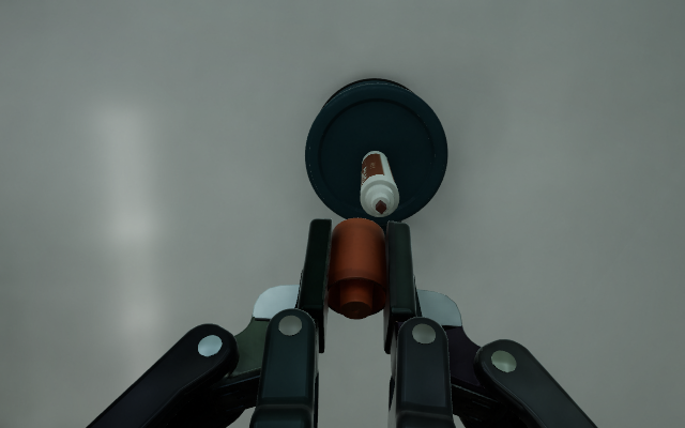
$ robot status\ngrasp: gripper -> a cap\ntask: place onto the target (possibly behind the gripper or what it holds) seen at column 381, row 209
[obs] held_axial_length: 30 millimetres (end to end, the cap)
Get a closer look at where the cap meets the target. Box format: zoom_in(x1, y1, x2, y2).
zoom_in(270, 170, 430, 330)
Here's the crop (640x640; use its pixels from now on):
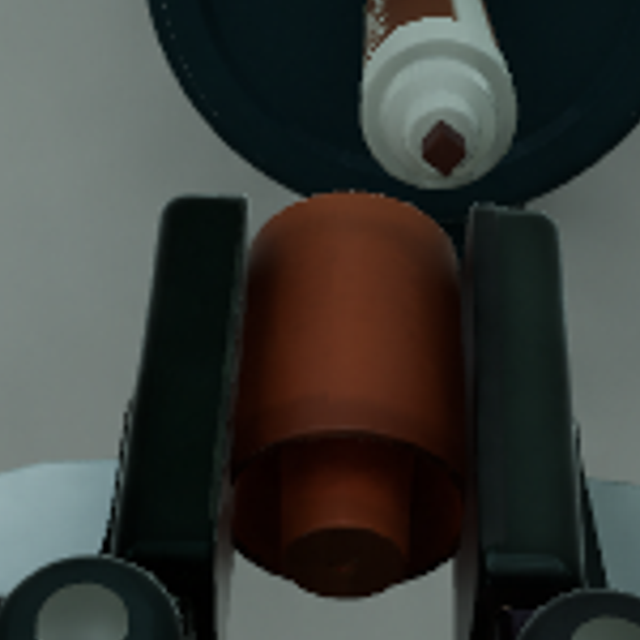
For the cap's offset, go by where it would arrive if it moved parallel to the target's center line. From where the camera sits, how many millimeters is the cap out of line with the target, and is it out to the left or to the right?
9.2 mm, to the left
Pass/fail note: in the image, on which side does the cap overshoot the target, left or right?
Left
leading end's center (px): (352, 267)
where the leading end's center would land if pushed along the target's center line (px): (356, 155)
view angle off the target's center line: 16°
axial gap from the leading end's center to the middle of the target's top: 34.8 mm
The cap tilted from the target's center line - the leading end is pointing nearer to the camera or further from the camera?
nearer
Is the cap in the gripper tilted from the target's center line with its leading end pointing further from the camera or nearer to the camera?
nearer
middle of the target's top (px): (444, 156)
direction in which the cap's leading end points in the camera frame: [0.05, -0.67, 0.74]
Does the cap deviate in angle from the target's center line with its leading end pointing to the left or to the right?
right
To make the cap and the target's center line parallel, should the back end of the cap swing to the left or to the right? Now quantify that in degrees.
2° right
